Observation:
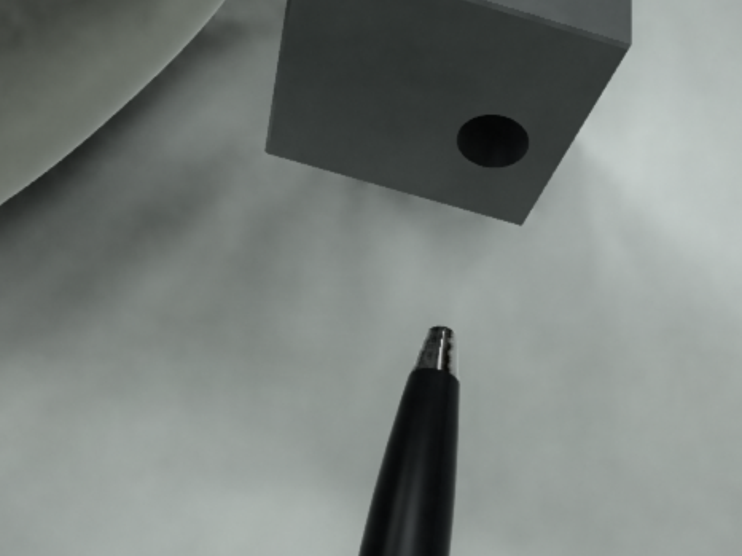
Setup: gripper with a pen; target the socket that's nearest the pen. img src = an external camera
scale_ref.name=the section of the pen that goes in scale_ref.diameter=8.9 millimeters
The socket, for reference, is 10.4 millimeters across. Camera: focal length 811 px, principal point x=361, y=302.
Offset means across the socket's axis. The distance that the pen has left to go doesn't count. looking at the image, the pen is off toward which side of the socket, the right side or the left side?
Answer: the left side
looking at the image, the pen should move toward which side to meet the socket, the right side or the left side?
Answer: the right side
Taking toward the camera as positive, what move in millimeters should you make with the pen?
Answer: -4.1 mm
